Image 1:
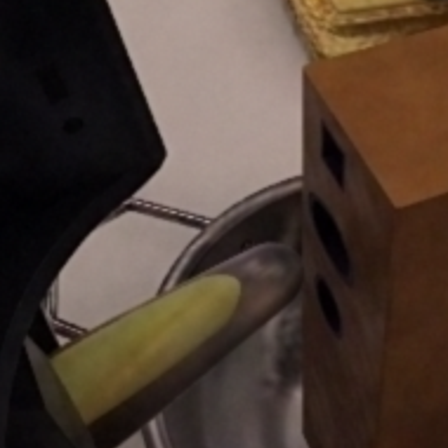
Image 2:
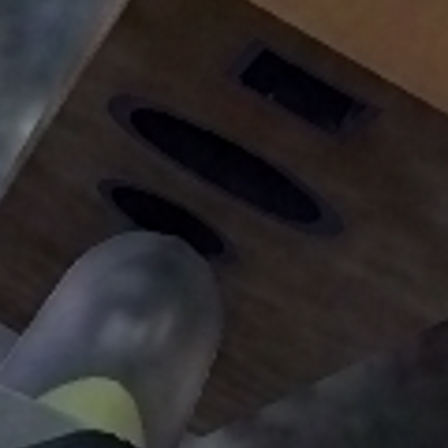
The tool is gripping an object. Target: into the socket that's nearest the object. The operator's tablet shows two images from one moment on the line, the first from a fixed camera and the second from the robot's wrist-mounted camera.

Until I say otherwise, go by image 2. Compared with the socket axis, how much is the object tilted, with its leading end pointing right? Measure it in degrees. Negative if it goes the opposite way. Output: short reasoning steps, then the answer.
Leading end at [183, 239]
10 mm back along its center line: [104, 374]
If it were straight, that would be at [106, 374]
The difference has a component of 2.3 px left
At about 15.85 px/mm, that's 2.3 / 15.85 = 0.1 mm
Its tail end leans asin(0.1 / 10) = 1° that way, so its leading end points right
Answer: 1

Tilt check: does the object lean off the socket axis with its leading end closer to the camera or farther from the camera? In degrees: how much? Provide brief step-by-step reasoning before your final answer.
If it were straight, the object would be seen about 74° from end-on
It's seen about 96° from end-on
Its tail end leans 96 - 74 = 22° farther from the camera, so its leading end points closer to the camera
Answer: closer, 22°

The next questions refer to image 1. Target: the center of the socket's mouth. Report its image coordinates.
[330, 237]

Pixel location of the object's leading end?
[300, 256]

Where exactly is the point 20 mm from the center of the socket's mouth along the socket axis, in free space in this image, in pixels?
[203, 279]

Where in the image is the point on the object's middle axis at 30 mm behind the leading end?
[129, 364]

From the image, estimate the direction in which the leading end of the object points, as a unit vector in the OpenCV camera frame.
[0.85, -0.53, 0.02]

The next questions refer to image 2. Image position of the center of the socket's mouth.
[225, 165]

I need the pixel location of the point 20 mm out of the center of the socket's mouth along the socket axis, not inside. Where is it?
[71, 440]

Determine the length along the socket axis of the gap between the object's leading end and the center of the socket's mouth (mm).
4.9 mm

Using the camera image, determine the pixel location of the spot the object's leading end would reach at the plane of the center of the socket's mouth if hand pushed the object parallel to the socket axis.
[219, 173]

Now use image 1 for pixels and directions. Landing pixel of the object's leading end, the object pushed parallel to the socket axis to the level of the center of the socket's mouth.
[330, 246]
